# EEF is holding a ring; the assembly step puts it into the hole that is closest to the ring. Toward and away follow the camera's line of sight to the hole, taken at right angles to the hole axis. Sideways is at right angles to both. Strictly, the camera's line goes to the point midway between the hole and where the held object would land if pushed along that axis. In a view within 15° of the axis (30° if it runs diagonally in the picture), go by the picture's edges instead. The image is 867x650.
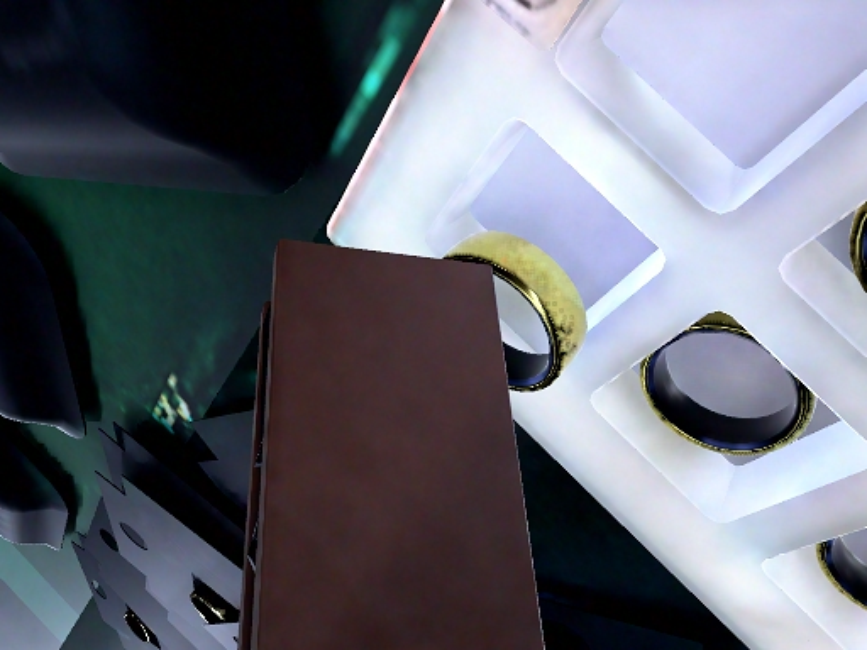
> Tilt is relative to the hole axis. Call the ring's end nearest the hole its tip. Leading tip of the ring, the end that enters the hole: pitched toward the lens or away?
Toward the lens

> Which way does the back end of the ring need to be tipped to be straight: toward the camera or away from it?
The back end needs to be tipped toward the camera.

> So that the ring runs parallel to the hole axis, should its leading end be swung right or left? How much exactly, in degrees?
1° left

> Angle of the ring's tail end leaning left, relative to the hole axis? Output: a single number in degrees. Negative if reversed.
1

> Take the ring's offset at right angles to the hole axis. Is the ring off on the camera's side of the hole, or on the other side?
the other side

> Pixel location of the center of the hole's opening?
(532, 249)

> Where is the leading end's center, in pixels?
(516, 299)

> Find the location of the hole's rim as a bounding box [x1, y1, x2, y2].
[422, 112, 670, 361]

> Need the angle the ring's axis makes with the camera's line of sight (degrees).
50

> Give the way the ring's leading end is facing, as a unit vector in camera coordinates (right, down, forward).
[0.61, -0.57, 0.55]

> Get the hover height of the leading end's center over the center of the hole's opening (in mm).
3.3

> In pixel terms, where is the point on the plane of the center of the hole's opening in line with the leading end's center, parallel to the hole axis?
(526, 289)
